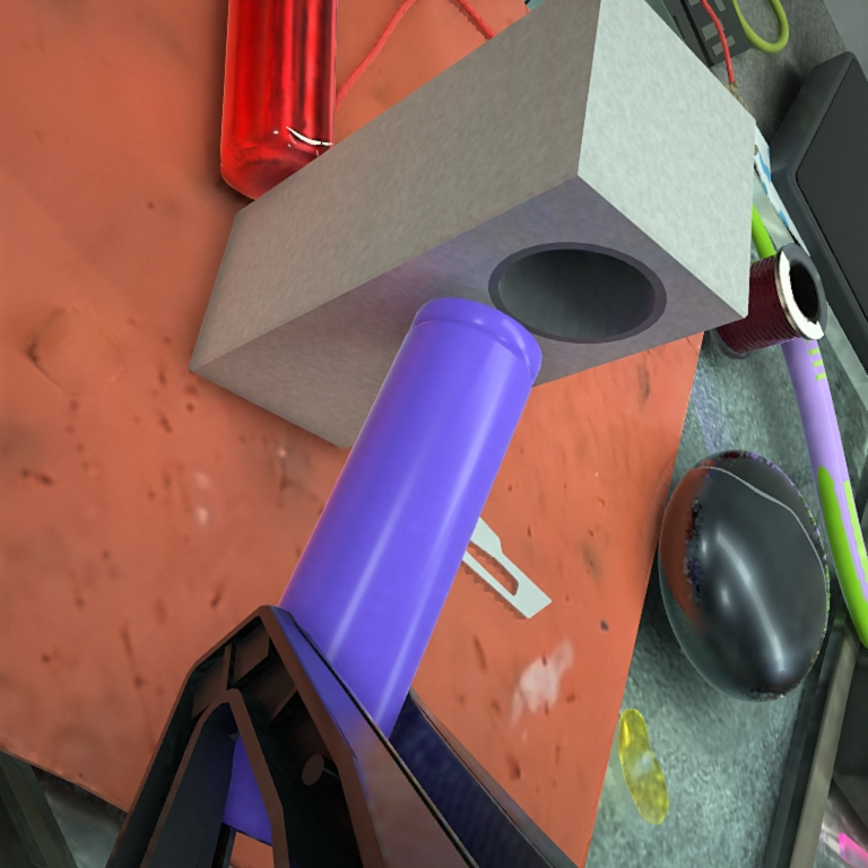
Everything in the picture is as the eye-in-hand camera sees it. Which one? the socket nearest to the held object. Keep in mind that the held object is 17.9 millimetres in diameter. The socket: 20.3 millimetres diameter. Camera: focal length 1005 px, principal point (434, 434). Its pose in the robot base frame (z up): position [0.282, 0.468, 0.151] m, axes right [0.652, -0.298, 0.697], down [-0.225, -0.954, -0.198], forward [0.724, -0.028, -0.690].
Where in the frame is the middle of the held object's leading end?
(481, 333)

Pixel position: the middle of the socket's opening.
(576, 296)

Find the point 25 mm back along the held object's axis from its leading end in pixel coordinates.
(409, 496)

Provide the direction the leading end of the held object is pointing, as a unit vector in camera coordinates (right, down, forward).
[0.38, -0.85, 0.38]

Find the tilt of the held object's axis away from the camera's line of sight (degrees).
61.6

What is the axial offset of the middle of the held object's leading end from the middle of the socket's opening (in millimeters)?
4

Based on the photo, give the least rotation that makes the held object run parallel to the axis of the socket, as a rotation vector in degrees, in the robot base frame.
[-8, 6, 8]

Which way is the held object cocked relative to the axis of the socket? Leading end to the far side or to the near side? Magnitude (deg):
1.3° to the near side

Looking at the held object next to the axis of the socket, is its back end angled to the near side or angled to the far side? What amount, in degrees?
1.3° to the far side

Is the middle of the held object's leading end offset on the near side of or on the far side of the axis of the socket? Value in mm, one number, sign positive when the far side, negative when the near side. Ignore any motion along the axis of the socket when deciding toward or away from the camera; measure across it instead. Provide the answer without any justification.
+5

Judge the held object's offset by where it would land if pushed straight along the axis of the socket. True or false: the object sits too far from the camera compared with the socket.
True

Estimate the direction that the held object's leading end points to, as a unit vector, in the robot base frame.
[0.71, 0.69, 0.17]

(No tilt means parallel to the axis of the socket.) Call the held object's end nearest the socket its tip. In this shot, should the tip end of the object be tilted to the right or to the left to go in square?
It should be tilted to the left.

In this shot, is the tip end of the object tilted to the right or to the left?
It's tilted to the right.
